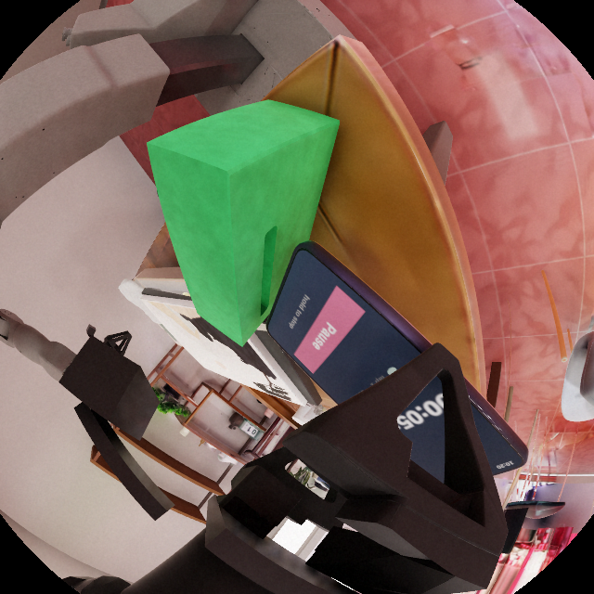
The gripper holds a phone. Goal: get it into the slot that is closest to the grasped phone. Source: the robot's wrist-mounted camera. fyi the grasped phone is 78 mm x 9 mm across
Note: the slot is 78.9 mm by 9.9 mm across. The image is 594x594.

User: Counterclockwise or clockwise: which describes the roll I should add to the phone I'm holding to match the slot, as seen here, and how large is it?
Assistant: Counterclockwise, 13.2°.
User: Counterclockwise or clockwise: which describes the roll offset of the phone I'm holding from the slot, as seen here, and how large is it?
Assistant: Clockwise, 13.2°.
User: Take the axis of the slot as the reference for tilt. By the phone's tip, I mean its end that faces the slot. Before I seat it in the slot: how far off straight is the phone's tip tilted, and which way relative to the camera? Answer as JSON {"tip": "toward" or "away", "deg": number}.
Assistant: {"tip": "away", "deg": 7.5}
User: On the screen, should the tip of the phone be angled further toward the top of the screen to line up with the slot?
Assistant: No
